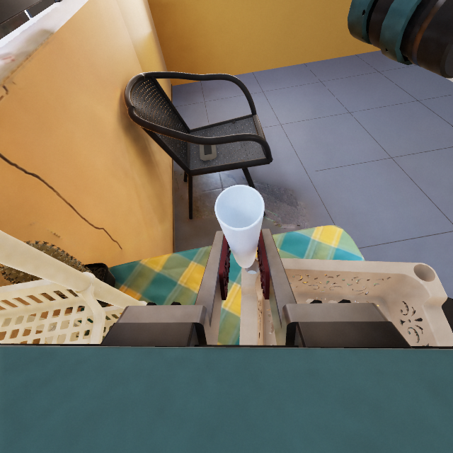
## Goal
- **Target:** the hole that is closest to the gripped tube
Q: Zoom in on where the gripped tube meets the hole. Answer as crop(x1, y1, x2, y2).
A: crop(210, 200, 310, 300)
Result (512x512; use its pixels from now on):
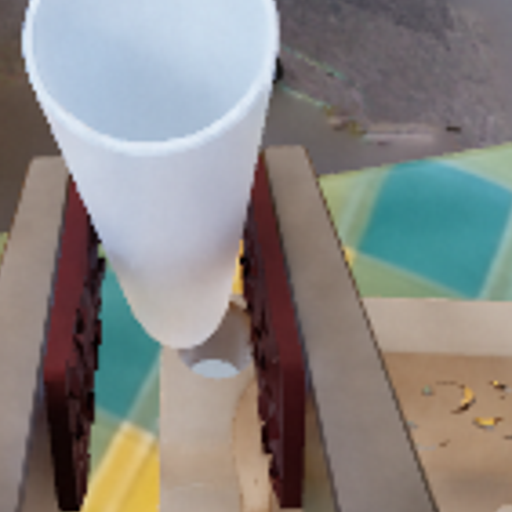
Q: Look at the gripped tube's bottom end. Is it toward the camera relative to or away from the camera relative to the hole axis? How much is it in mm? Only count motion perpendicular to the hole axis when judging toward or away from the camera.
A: toward, 0.6 mm
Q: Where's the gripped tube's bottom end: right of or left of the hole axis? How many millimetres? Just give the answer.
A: left, 6.7 mm
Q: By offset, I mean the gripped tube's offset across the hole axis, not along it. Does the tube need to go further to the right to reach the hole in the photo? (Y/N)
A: Y
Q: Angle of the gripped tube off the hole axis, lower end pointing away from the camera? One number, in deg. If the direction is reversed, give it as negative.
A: 14
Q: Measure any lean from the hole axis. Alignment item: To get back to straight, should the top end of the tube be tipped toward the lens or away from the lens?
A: The top end should be tipped 14° away from the lens.
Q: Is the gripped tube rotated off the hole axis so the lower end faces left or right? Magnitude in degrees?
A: 0 degrees
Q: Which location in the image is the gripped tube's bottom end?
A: (180, 305)
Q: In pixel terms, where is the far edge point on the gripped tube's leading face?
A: (181, 263)
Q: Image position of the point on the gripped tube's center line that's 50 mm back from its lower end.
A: (173, 246)
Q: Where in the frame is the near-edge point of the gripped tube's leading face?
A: (179, 348)
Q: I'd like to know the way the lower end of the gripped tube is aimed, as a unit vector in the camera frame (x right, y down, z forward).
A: [0.11, 0.32, 0.94]
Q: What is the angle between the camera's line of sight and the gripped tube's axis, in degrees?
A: 9 degrees
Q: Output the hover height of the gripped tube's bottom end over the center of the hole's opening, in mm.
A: 16.2 mm
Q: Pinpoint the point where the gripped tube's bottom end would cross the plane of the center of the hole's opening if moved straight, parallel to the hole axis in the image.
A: (180, 338)
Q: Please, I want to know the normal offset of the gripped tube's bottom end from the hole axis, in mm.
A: 6.7 mm
